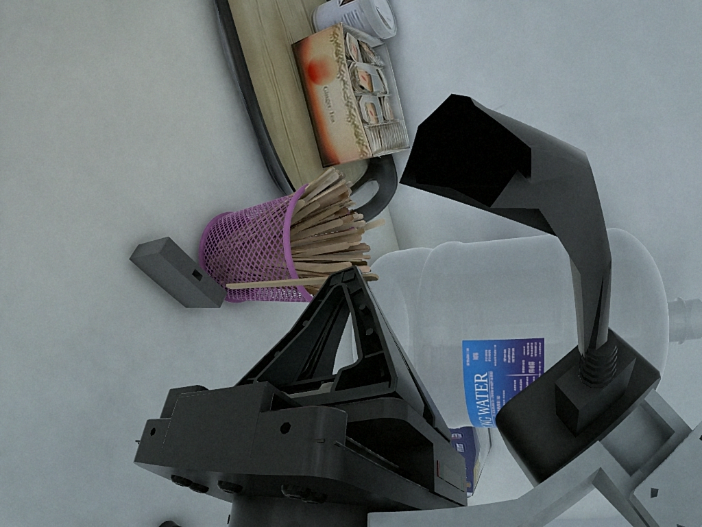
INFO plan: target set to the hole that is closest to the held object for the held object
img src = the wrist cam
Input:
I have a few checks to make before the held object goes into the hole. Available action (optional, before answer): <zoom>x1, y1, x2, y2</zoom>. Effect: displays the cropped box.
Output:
<zoom>160, 250, 260, 350</zoom>
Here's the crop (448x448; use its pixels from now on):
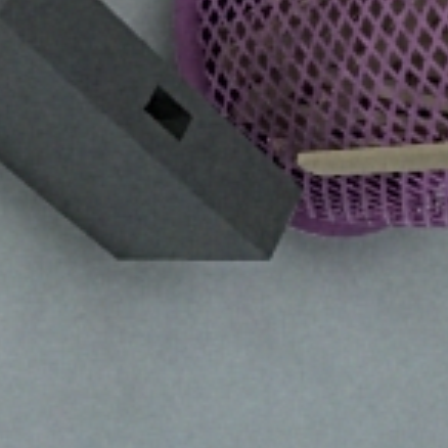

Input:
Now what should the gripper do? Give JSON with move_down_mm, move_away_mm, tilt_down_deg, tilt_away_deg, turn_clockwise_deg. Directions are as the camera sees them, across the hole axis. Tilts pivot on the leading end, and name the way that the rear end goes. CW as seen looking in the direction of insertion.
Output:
{"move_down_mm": -8.9, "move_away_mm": -6.0, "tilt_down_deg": 0, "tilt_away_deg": 6, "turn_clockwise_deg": 10}

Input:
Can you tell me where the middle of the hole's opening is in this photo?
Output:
(168, 113)

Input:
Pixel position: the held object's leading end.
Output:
(304, 164)

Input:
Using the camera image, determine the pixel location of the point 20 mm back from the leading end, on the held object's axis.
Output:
(390, 159)

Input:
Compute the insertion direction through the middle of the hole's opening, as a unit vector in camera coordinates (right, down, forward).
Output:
[-0.86, 0.08, 0.50]

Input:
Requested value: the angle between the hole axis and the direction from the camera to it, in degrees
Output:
36

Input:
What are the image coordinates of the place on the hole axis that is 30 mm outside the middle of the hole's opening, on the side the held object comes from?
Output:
(297, 100)

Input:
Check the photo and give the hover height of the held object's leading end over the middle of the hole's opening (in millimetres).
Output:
23.5

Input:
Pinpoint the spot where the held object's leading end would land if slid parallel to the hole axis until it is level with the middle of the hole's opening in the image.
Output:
(205, 170)

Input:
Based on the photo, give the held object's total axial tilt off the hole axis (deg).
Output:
6
